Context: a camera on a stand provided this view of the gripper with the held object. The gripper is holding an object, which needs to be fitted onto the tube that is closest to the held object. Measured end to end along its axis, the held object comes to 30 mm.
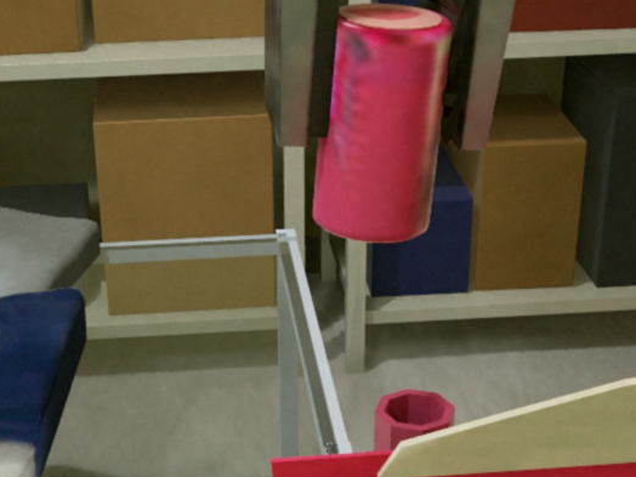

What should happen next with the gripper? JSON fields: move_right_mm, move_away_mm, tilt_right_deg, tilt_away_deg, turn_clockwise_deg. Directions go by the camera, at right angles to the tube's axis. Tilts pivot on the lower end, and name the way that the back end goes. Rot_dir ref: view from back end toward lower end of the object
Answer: {"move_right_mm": 7.6, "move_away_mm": 4.5, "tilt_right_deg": -4, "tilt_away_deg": -1, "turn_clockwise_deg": 0}
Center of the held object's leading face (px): (370, 220)
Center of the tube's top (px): (414, 409)
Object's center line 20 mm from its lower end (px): (383, 88)
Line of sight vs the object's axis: 68 deg
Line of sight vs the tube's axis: 59 deg
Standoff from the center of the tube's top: 34.6 mm
